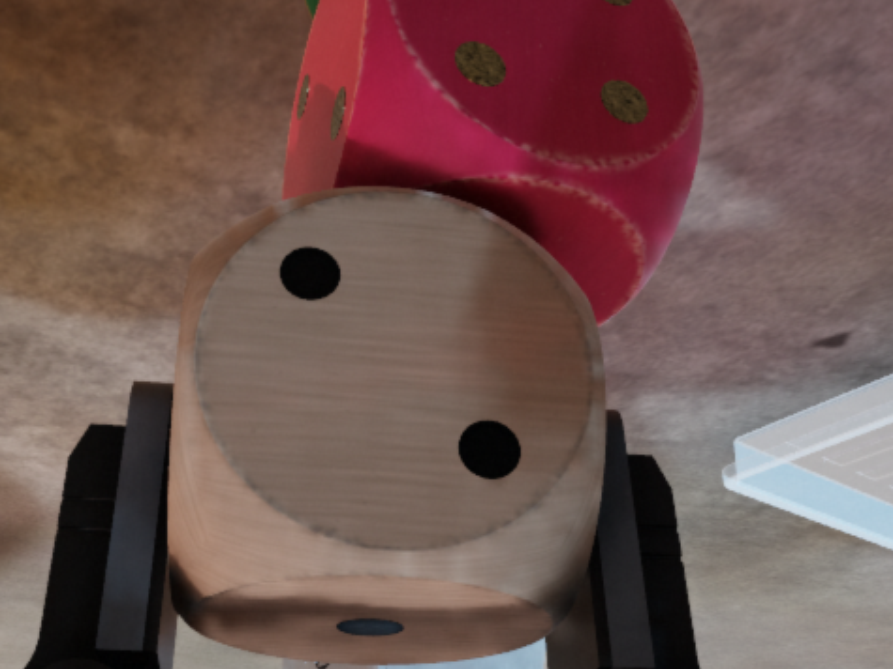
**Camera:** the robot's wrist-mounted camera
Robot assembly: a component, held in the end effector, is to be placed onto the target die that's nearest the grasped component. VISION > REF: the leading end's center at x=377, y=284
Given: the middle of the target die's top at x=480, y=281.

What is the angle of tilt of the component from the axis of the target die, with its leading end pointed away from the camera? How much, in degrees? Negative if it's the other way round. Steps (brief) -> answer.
Leading end at x=377, y=284
30 mm back along its center line: x=373, y=480
If it were straight, that would be at x=374, y=477
The difference has a component of 2.5 px away from the camera
At about 3.01 px/mm, that's 2.5 / 3.01 = 0.8 mm
Its tail end leans asin(0.8 / 30) = 2° that way, so its leading end points toward the camera
Final answer: -2

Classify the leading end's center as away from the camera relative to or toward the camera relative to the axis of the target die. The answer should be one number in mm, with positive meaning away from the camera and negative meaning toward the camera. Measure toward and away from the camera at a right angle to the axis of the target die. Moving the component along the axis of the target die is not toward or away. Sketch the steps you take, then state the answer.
Leading end at x=377, y=284, target die at x=480, y=281
Gap along the axis ≈ 1.2 mm
Pushed straight on, it lands at x=377, y=276
Its miss has a component of 5.6 px toward the camera
Scale that way ≈ 3.91 px/mm
Offset = 5.6 / 3.91 = 1.4 mm
Final answer: -1.4

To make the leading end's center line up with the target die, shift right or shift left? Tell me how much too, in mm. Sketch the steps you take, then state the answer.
Leading end at x=377, y=284, target die at x=480, y=281
Gap along the axis ≈ 1.2 mm
Pushed straight on, it lands at x=377, y=276
Its miss has a component of 102.1 px left
Scale that way ≈ 7.0 px/mm
Offset = 102.1 / 7.0 = 14.6 mm
Final answer: 14.6 mm right

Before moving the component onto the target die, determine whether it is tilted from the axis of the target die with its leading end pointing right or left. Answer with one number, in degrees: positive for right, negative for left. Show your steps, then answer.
Leading end at x=377, y=284
30 mm back along its center line: x=373, y=480
If it were straight, that would be at x=374, y=477
The difference has a component of 1.8 px left
At about 7.57 px/mm, that's 1.8 / 7.57 = 0.2 mm
Its tail end leans asin(0.2 / 30) = 0° that way
Final answer: 0
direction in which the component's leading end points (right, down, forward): [0.01, -0.93, 0.37]
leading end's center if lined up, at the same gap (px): x=480, y=288
